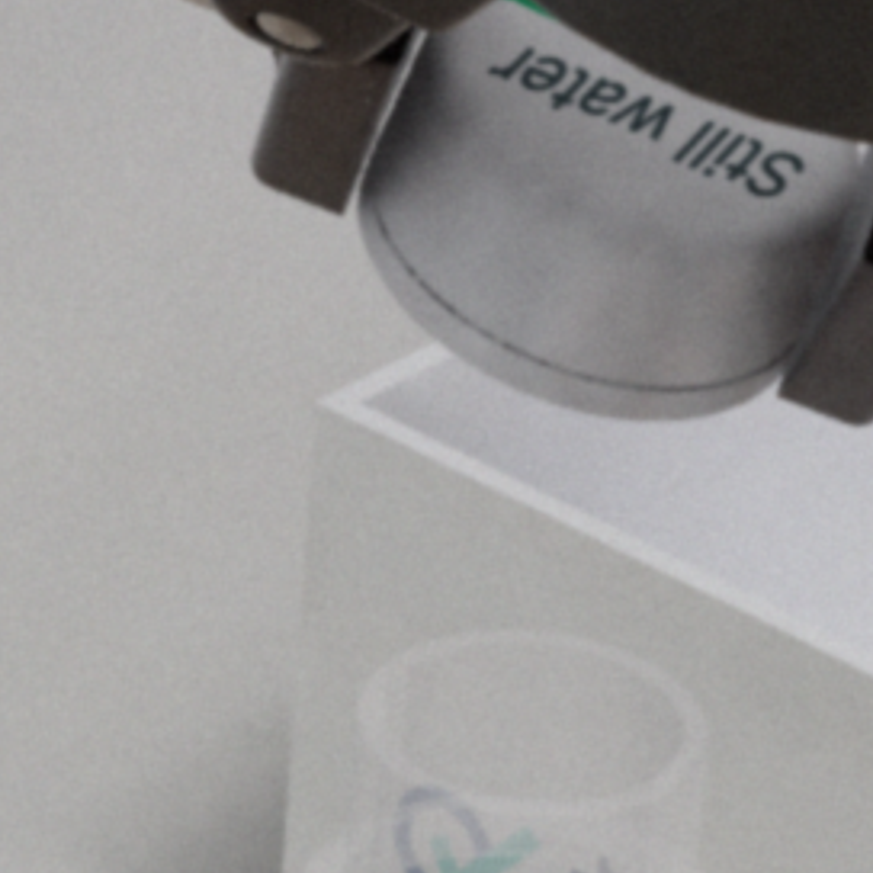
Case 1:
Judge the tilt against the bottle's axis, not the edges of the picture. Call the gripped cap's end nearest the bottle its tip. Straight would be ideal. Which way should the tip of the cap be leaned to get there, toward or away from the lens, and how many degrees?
Toward the lens, 9°
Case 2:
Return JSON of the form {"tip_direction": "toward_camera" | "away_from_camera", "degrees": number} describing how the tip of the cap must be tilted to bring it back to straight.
{"tip_direction": "toward_camera", "degrees": 9}
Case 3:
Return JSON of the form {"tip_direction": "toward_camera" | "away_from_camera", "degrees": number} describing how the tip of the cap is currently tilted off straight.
{"tip_direction": "away_from_camera", "degrees": 9}
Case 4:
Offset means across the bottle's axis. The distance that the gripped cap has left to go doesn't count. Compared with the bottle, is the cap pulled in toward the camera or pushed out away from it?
Pushed out
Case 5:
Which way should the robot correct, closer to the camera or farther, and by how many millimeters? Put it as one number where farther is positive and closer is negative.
-4 mm
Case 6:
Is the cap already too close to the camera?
No
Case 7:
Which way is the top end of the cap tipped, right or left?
It's tipped right.
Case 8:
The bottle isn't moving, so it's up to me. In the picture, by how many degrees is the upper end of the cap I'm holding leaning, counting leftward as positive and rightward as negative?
-13°
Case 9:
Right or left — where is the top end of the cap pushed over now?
It is pushed over to the right.
